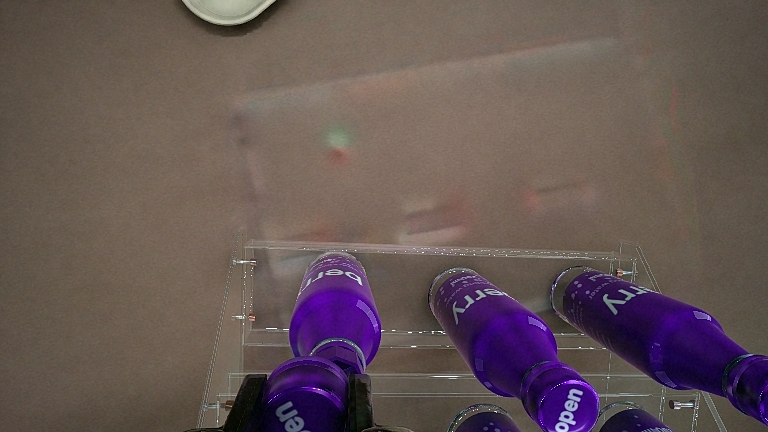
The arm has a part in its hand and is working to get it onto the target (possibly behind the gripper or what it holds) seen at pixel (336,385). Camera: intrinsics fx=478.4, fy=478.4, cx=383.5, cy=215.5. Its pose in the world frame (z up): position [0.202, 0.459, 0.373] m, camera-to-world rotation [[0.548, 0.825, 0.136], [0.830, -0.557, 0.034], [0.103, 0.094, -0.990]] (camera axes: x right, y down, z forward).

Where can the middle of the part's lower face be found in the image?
(308, 396)
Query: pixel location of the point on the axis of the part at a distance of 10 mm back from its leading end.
(305, 414)
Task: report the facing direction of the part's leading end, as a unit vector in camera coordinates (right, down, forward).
[-0.06, -0.17, 0.98]
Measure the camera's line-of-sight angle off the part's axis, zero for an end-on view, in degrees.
31°
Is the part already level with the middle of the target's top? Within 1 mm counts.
No
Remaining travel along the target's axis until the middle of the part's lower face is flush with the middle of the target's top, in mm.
31.8 mm
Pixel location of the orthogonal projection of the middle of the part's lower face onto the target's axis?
(336, 427)
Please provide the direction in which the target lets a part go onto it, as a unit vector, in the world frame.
[0.00, 0.00, -1.00]
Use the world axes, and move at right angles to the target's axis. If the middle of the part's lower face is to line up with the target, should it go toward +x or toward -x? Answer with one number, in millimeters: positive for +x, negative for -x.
14.5
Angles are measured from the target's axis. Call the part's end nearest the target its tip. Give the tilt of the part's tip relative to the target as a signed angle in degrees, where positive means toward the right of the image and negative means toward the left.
+2°
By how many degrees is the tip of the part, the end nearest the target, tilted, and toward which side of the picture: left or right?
2° to the right
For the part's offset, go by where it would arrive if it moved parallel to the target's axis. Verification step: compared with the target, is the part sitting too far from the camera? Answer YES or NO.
NO
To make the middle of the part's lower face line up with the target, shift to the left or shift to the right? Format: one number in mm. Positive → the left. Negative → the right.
-9.8
